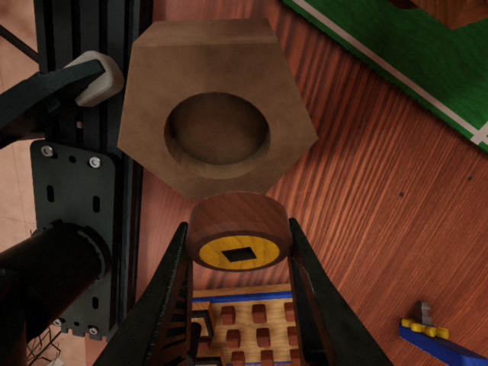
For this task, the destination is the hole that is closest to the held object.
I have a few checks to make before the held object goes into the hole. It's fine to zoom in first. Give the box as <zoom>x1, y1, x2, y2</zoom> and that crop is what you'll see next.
<zoom>120, 60, 350, 290</zoom>
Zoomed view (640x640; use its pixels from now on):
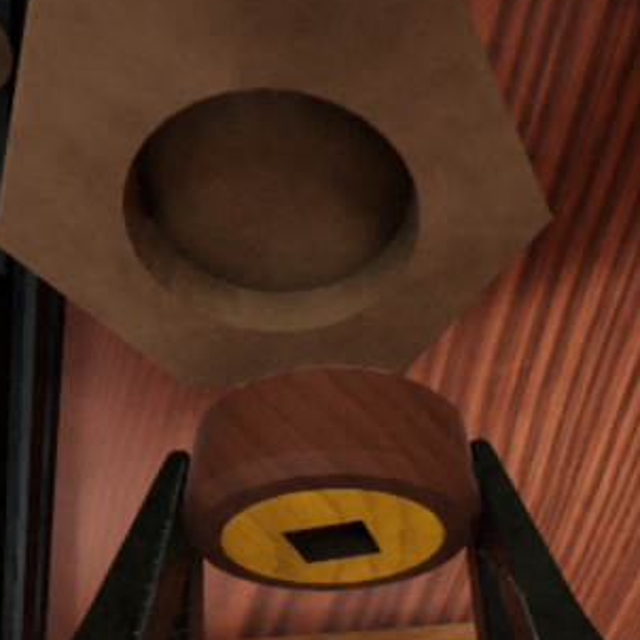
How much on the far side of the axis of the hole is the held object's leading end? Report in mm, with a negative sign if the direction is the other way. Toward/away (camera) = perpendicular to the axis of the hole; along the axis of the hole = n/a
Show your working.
Leading end at [331, 441], hole at [275, 232]
Gap along the axis ≈ 24.4 mm
Pushed straight in, it lands at [328, 347]
Its miss has a component of 113.4 px to the far side
Scale that way ≈ 3.62 px/mm
Offset = 113.4 / 3.62 = 31.3 mm
Answer: 31.3
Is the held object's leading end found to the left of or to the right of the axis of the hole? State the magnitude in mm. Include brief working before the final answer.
Leading end at [331, 441], hole at [275, 232]
Gap along the axis ≈ 24.4 mm
Pushed straight in, it lands at [328, 347]
Its miss has a component of 52.7 px right
Scale that way ≈ 4.97 px/mm
Offset = 52.7 / 4.97 = 10.6 mm
Answer: Right, 10.6 mm
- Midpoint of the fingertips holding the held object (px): [332, 456]
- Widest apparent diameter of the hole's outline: 298 px
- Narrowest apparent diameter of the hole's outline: 242 px
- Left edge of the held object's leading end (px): [201, 441]
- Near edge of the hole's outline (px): [268, 87]
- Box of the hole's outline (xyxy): [123, 89, 420, 331]
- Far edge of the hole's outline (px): [279, 332]
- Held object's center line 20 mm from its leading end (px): [333, 542]
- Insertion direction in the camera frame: [-0.05, -0.74, 0.67]
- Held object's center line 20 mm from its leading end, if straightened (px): [334, 541]
